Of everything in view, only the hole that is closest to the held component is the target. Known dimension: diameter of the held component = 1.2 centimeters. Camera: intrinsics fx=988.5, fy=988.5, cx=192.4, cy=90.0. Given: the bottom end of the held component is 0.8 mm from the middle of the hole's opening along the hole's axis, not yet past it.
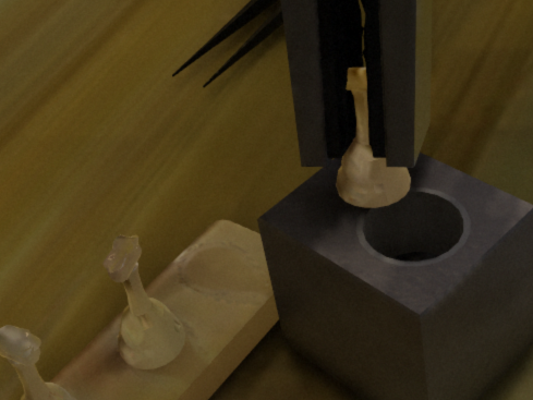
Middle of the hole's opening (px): [412, 225]
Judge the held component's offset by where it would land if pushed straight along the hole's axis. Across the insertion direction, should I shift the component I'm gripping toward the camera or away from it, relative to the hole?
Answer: I should shift it toward the camera.
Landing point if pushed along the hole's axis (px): [373, 188]
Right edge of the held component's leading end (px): [411, 182]
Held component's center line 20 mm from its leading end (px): [361, 82]
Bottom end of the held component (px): [373, 185]
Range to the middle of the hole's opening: 16.0 cm
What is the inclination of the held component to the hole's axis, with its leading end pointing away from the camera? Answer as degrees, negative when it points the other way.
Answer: -5
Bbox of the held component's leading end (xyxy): [336, 164, 410, 208]
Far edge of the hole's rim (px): [408, 191]
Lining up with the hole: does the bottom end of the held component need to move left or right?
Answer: Right
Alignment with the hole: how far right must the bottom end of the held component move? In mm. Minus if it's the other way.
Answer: 5.4
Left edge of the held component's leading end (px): [336, 188]
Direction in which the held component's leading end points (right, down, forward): [0.18, 0.85, 0.49]
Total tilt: 5°
